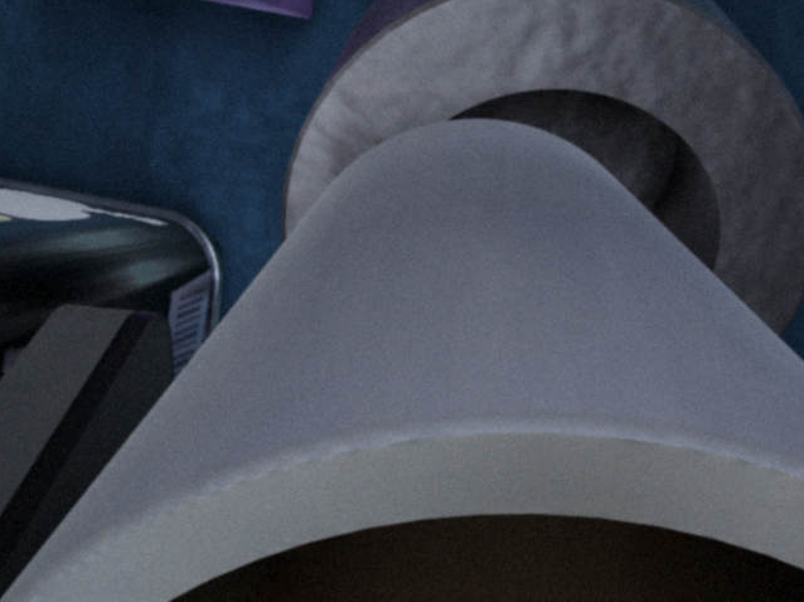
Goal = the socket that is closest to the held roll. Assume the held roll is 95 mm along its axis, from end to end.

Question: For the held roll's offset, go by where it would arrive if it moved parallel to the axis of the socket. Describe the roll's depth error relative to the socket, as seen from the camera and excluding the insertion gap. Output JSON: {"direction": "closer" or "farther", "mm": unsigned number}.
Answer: {"direction": "closer", "mm": 3.1}
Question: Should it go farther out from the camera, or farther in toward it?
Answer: Farther out from the camera, 3.1 mm.
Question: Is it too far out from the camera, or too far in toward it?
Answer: Too far in toward the camera, 3.1 mm.
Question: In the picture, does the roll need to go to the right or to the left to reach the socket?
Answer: It needs to go to the right.
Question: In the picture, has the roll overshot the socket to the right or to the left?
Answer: It has overshot to the left.
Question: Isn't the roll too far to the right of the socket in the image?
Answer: No
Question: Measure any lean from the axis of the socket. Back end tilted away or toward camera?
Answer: toward
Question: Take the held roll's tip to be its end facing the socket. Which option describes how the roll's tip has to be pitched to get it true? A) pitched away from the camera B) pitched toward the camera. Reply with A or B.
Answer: B
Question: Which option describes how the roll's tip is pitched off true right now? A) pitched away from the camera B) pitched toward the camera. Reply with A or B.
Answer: A
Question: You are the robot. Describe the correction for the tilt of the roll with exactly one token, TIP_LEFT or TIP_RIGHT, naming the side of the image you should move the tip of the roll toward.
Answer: TIP_RIGHT
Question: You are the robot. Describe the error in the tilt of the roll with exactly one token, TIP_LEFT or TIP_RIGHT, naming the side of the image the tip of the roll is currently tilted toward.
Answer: TIP_LEFT
